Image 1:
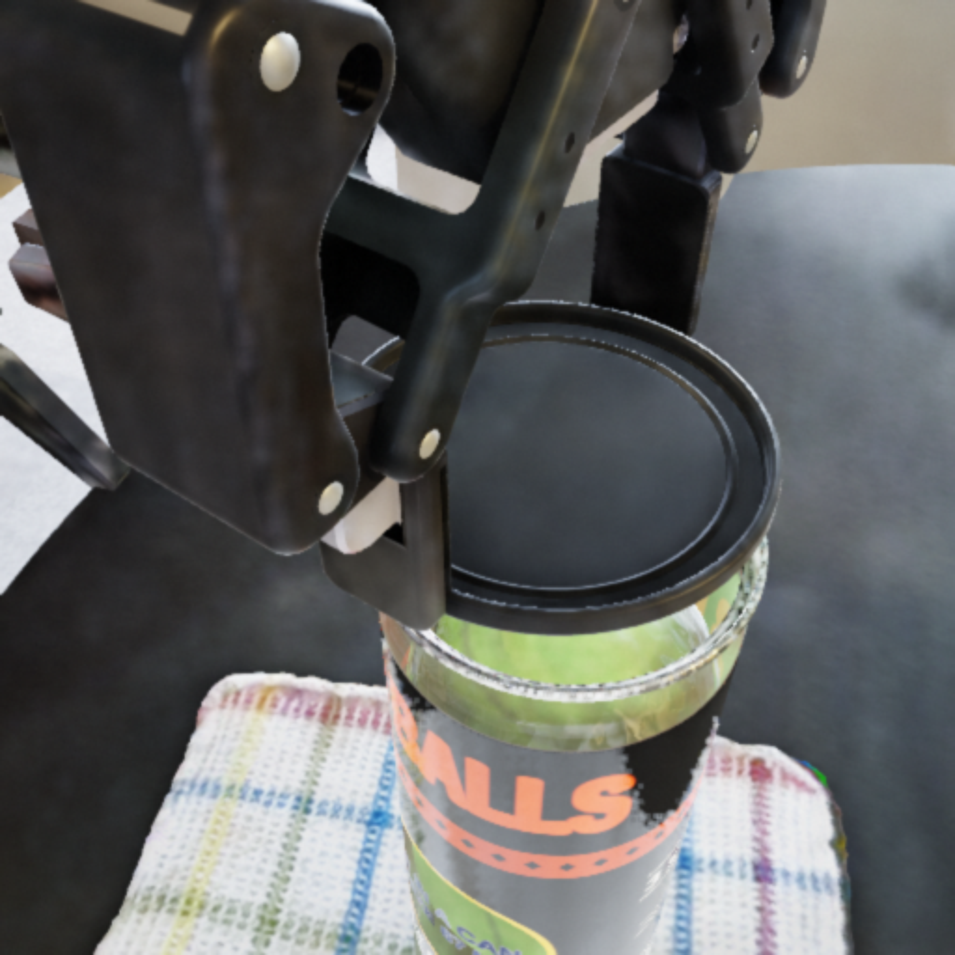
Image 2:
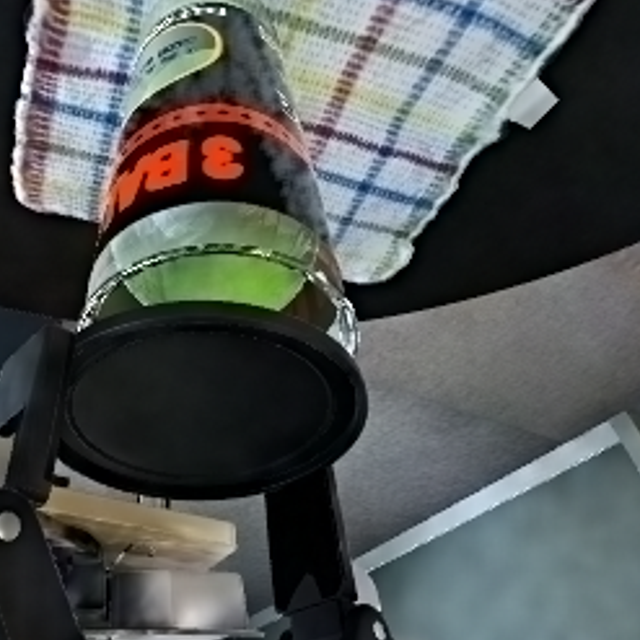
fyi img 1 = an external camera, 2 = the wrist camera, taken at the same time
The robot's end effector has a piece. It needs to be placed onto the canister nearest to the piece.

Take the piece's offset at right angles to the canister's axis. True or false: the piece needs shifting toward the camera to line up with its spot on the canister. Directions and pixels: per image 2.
True
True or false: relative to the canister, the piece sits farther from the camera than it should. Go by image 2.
True
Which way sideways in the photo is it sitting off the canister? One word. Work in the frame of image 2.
left
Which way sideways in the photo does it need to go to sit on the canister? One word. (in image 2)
right
